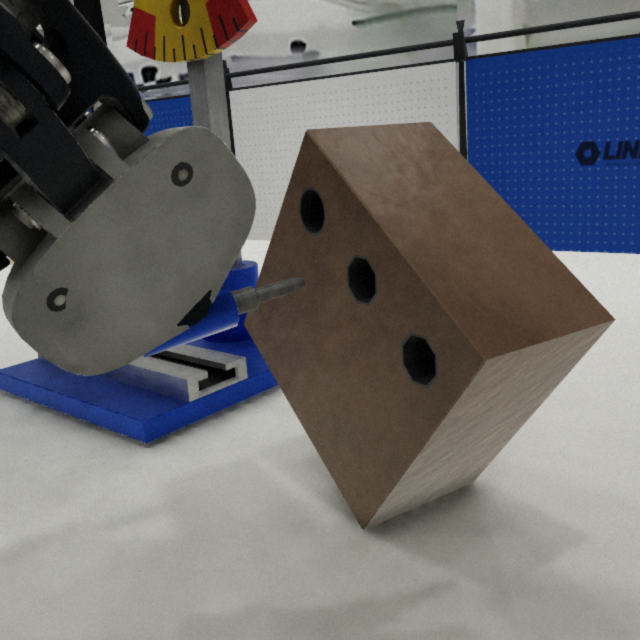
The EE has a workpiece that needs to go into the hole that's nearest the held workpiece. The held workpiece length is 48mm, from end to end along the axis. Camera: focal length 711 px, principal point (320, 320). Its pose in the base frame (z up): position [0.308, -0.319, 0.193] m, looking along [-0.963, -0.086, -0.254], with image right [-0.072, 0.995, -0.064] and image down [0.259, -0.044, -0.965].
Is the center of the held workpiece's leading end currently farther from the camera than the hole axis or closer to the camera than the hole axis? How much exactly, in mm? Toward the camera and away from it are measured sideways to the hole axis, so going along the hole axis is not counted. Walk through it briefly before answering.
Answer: Leading end at (302, 281), hole at (361, 280)
Gap along the axis ≈ 14.3 mm
Pushed straight in, it lands at (344, 273)
Its miss has a component of 15.2 px farther from the camera
Scale that way ≈ 2.0 px/mm
Offset = 15.2 / 2.0 = 7.6 mm
=> farther, 7.6 mm

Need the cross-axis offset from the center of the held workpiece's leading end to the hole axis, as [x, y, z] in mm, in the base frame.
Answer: [6.4, 4.9, -1.1]

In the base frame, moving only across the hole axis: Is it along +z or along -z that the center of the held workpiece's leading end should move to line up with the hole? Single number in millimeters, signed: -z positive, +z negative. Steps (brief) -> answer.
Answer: Move down in the image ≈ 3.0 mm, along [0.19, 0.15, -0.97]
Move farther from the camera ≈ -7.6 mm, along [-0.77, -0.59, -0.24]
z: 3.0 × -0.97 + -7.6 × -0.24 = -1.1 mm
=> 1.1

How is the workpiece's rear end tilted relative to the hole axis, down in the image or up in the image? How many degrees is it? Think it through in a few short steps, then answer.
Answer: Leading end at (302, 281)
20 mm back along its center line: (237, 302)
If it were straight, that would be at (238, 293)
The difference has a component of 8.4 px down in the image
At about 3.77 px/mm, that's 8.4 / 3.77 = 2.2 mm
Its rear end leans asin(2.2 / 20) = 6° that way, so its leading end points up in the image
=> down, 6°

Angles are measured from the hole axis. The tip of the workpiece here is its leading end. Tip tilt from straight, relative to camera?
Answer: 8° toward the camera.

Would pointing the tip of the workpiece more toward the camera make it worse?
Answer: Yes

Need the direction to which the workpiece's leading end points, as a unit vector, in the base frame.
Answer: [-0.52, 0.84, 0.14]

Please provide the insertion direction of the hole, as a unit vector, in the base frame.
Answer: [-0.61, 0.79, 0.00]

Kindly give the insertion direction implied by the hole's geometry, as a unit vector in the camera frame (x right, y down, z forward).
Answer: [0.83, -0.19, 0.52]

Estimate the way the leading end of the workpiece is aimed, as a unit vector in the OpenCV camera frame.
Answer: [0.87, -0.31, 0.40]

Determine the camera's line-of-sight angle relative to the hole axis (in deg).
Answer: 55°
